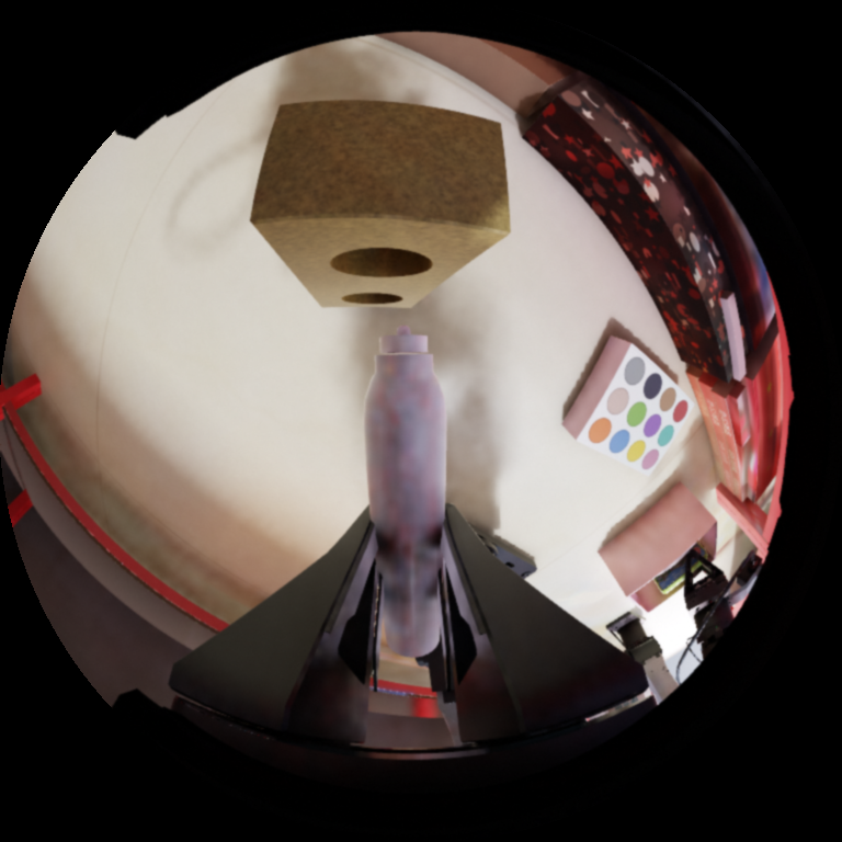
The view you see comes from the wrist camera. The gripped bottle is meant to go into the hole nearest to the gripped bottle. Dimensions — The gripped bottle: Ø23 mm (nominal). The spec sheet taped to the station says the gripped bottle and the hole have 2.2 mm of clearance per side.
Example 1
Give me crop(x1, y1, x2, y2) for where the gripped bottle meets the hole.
crop(150, 140, 640, 630)
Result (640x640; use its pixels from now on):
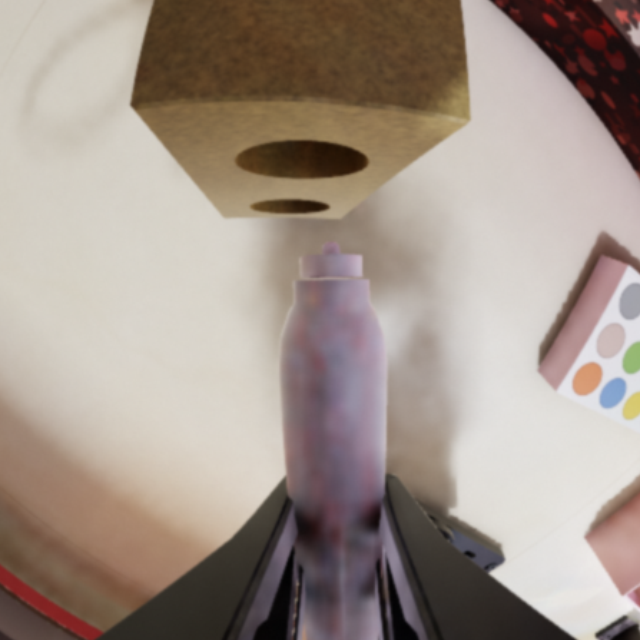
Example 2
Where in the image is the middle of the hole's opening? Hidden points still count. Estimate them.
(301,162)
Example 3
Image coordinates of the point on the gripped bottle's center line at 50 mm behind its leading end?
(335,467)
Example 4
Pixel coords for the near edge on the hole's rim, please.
(299,140)
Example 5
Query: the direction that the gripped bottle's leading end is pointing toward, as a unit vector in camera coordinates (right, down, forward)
[-0.01, -0.98, -0.22]
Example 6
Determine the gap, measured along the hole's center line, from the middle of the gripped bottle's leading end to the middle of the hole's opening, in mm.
16.8 mm
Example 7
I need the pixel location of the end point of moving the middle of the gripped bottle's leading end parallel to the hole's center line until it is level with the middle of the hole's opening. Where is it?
(332,163)
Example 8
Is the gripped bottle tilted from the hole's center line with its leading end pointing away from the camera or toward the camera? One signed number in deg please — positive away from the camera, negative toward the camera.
1
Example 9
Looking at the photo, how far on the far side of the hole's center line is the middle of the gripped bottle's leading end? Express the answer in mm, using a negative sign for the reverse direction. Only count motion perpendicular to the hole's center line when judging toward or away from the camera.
0.1
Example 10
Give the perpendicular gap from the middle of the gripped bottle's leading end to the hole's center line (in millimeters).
6.3 mm
